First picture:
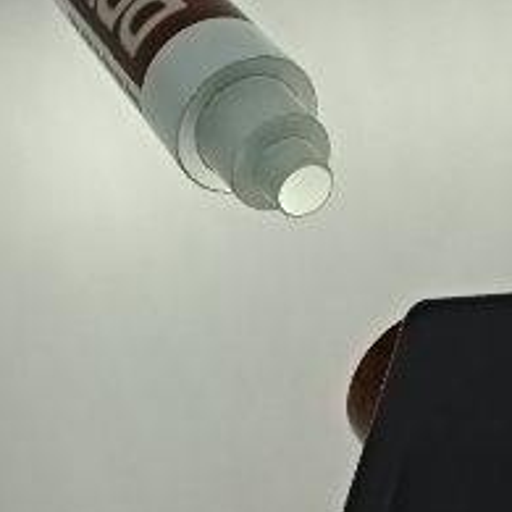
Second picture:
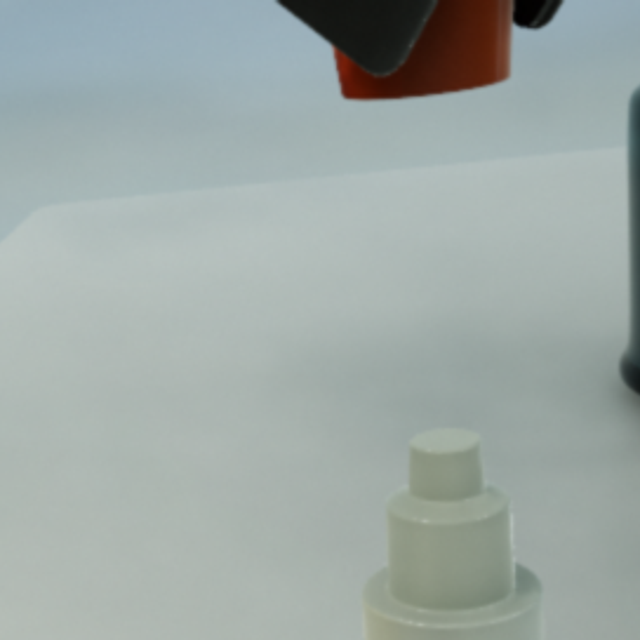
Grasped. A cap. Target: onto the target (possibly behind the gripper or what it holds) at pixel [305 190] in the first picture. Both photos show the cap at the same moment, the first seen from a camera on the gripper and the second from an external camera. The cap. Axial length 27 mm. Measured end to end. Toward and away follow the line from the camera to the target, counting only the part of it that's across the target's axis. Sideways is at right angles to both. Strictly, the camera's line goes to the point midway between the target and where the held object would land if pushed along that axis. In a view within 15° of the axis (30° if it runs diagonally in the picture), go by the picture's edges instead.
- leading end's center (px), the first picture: [421, 379]
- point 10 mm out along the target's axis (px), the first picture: [350, 239]
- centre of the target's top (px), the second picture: [444, 438]
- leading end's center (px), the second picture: [425, 87]
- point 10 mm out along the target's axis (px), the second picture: [438, 337]
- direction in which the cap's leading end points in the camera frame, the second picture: [0.14, 0.95, 0.27]
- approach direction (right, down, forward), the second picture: [0.14, 0.95, 0.29]
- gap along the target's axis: 32 mm
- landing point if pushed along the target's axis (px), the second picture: [444, 422]
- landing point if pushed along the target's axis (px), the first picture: [262, 195]
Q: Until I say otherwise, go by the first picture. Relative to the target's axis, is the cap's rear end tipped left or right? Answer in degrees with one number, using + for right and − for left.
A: -1
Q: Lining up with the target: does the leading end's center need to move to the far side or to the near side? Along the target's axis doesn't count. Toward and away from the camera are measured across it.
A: far side
